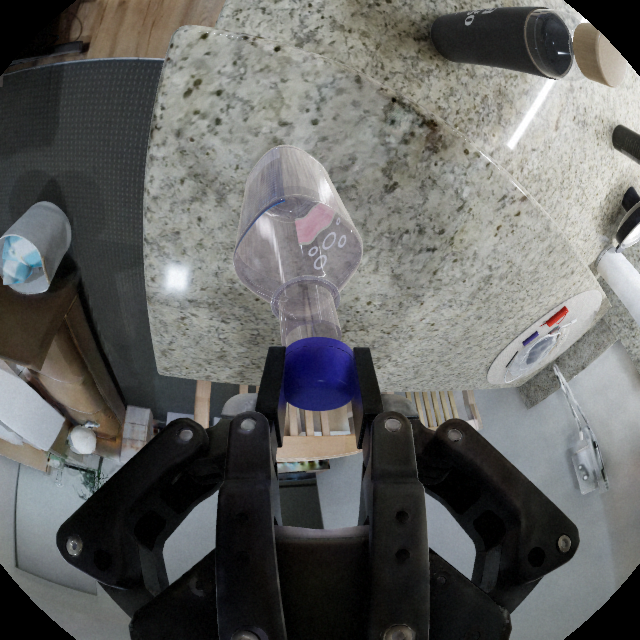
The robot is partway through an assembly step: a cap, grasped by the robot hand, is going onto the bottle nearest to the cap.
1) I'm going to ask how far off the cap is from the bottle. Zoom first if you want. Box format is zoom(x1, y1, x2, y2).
zoom(230, 270, 370, 410)
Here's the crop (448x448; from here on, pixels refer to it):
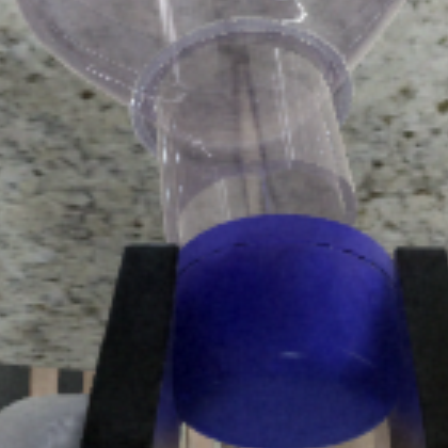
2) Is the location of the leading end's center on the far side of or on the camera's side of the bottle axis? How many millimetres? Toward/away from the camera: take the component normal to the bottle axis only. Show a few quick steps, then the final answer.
Leading end at (282, 279), bottle at (261, 223)
Gap along the axis ≈ 4.3 mm
Pushed straight on, it lands at (278, 253)
Its miss has a component of 32.5 px away from the camera
Scale that way ≈ 4.31 px/mm
Offset = 32.5 / 4.31 = 7.5 mm
So: far side, 7.5 mm
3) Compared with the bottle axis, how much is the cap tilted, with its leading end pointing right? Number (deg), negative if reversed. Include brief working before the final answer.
Leading end at (282, 279)
10 mm back along its center line: (282, 345)
If it were straight, that would be at (294, 345)
The difference has a component of 11.8 px left
At about 7.9 px/mm, that's 11.8 / 7.9 = 1.5 mm
Its rear end leans asin(1.5 / 10) = 9° that way, so its leading end points right
So: +9
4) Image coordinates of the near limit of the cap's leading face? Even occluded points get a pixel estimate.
(272, 212)
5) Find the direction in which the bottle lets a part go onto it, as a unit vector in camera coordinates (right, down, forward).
[-0.15, -0.76, 0.64]
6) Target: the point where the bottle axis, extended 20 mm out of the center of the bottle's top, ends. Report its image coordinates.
(284, 360)
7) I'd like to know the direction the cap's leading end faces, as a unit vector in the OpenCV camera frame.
[0.00, -0.76, 0.65]
